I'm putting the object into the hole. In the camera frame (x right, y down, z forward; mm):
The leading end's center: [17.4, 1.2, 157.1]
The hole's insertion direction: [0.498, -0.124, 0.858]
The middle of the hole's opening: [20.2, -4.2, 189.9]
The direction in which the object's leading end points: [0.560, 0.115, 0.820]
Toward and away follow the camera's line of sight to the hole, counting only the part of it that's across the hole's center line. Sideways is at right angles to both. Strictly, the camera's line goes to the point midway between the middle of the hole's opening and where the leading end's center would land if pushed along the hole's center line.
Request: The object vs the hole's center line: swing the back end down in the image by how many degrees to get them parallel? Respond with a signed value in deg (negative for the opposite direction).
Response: +14
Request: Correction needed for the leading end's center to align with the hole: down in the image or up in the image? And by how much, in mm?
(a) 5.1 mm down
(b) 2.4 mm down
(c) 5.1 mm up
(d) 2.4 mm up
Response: c
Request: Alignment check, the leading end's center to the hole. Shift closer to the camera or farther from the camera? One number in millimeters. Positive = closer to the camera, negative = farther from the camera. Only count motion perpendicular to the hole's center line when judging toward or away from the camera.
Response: -13.2
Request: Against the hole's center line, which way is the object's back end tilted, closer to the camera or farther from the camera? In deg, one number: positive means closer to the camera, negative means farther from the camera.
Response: -1
